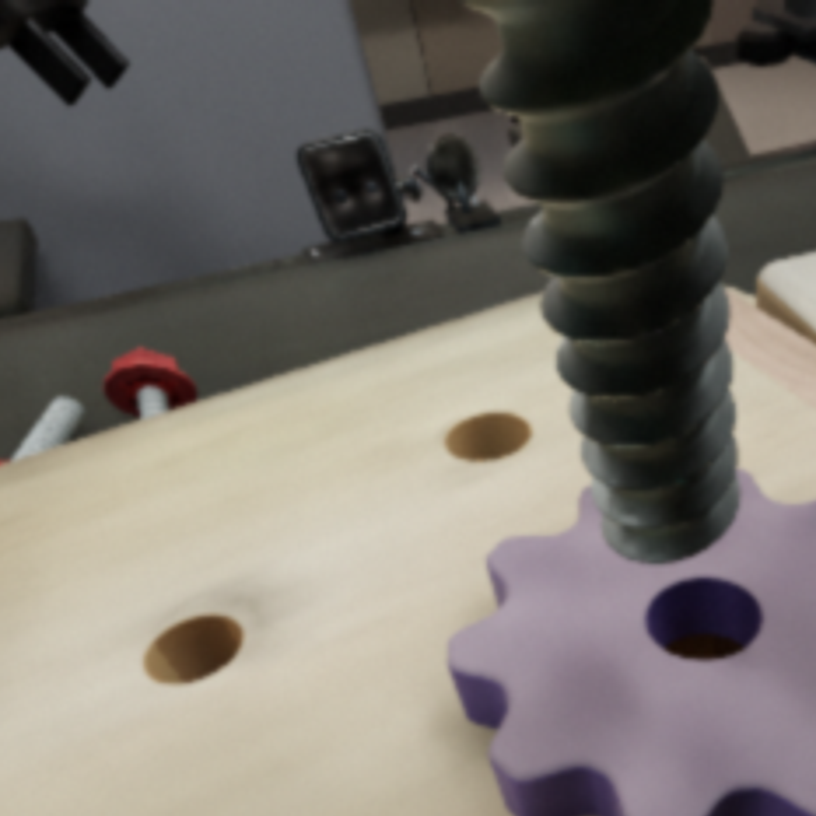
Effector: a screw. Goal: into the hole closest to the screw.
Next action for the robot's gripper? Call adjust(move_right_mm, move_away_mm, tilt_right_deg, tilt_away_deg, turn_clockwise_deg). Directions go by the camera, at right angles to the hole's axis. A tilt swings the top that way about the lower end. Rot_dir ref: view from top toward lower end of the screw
adjust(3.3, 5.9, 4, 10, 0)
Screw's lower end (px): (665, 523)
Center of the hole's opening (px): (703, 616)
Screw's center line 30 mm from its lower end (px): (597, 131)
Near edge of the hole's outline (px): (705, 659)
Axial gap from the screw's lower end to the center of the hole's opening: 17 mm
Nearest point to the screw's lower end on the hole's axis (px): (702, 480)
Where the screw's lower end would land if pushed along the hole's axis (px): (672, 659)
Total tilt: 10.7°
